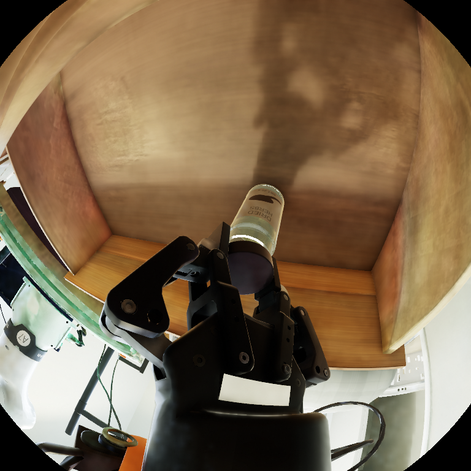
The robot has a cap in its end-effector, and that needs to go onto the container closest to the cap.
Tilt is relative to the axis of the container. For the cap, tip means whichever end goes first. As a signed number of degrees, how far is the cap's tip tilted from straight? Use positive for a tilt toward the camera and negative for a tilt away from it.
-9°
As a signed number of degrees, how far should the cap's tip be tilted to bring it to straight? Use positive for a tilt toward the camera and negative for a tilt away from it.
+9°
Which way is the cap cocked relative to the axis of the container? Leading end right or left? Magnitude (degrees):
Left, 14 degrees
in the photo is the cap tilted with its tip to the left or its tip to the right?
left
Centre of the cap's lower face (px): [242, 264]
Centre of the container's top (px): [245, 254]
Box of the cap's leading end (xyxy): [213, 240, 272, 283]
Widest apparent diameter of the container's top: 49 px
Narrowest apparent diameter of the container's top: 34 px
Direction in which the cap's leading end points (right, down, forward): [0.03, -0.57, 0.82]
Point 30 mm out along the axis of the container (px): [234, 285]
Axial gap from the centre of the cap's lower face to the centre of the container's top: 9 mm
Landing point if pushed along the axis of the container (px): [245, 256]
